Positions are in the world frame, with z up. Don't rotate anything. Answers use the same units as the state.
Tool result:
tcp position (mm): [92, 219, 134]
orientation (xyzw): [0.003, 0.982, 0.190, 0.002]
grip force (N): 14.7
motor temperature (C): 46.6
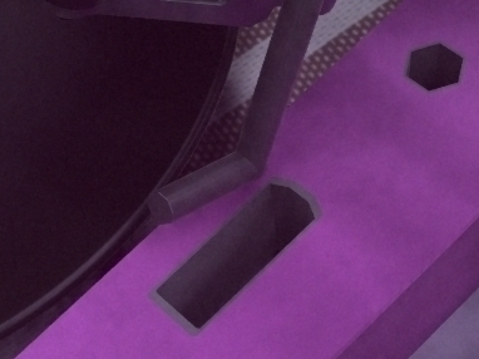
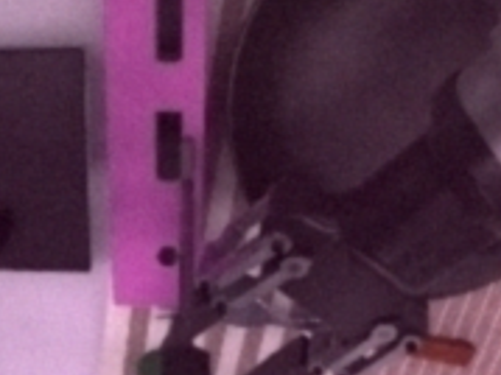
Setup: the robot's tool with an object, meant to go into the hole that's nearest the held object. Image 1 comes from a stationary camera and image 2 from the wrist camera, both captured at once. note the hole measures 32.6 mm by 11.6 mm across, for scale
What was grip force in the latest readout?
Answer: 14.7 N

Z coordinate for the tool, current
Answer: 134 mm
